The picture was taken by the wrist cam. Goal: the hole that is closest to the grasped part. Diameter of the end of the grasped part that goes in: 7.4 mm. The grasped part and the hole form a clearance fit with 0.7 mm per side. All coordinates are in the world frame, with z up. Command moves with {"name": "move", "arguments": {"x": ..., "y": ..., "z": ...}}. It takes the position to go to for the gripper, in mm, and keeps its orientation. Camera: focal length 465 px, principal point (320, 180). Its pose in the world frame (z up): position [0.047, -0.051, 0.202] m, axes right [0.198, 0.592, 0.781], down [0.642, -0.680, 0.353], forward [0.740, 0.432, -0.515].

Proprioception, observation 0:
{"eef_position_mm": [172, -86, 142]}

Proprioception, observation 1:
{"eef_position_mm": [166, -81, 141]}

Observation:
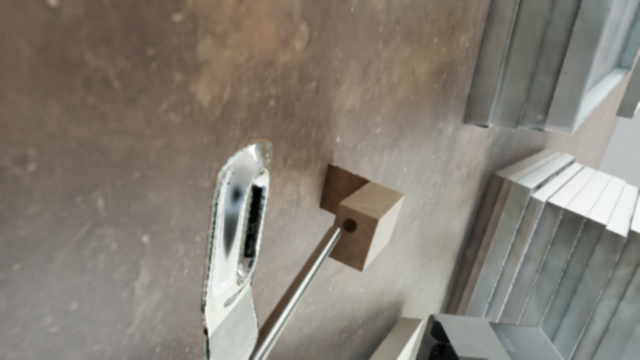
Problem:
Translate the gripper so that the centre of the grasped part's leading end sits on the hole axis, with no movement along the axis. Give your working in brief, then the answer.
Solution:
Now at [166, -81, 141]
Move by [1, 0, 3]
x: 166 + 1 = 167
y: -81 + 0 = -81
z: 141 + 3 = 144
Answer: {"name": "move", "arguments": {"x": 167, "y": -81, "z": 144}}
